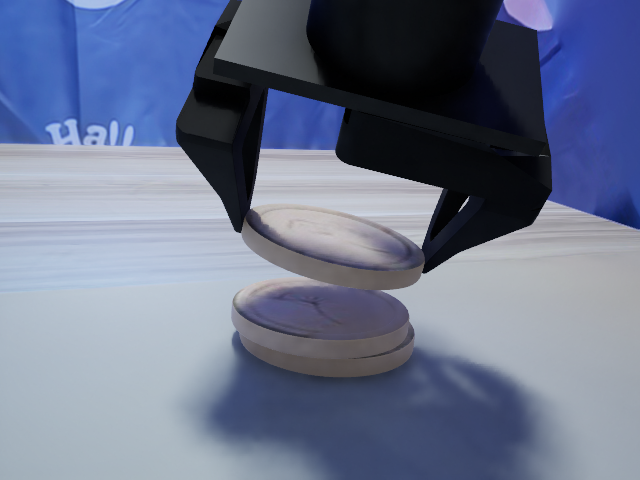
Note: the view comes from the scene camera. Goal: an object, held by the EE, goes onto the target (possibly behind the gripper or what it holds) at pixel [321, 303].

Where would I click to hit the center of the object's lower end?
(331, 252)

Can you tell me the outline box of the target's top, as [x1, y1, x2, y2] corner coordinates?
[232, 275, 409, 339]

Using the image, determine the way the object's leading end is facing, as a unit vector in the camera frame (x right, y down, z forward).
[-0.23, 0.93, 0.29]

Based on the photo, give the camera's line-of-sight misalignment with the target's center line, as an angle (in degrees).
70

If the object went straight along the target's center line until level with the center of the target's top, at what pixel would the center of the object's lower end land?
(326, 307)

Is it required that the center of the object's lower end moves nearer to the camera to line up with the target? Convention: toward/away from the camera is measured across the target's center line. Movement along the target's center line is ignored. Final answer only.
No

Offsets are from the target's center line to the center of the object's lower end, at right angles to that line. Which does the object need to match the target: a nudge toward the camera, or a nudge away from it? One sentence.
It needs a nudge away from the camera.

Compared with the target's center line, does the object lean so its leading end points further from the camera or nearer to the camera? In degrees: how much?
2° further

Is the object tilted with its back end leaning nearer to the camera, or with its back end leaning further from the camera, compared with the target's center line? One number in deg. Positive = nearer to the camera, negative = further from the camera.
2

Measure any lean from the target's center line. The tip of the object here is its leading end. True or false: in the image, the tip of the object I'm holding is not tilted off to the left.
False

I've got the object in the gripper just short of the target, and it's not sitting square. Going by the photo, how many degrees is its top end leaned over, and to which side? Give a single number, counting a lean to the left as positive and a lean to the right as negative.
-9°
